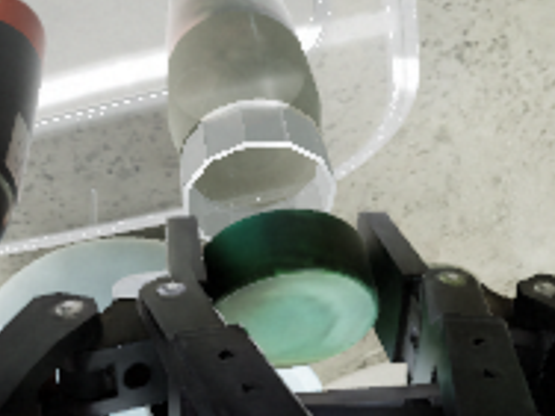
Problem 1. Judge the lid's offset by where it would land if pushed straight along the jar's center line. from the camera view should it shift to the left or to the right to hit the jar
to the left
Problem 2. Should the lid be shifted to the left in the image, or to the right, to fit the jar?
It should be shifted to the left.
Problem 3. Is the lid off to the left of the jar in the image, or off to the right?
It's off to the right.
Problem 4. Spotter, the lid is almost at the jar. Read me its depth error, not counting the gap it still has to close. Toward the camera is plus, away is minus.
-13.5 mm
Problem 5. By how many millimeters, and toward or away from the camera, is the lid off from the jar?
13.5 mm away from the camera.
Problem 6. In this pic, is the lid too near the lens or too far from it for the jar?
Too far
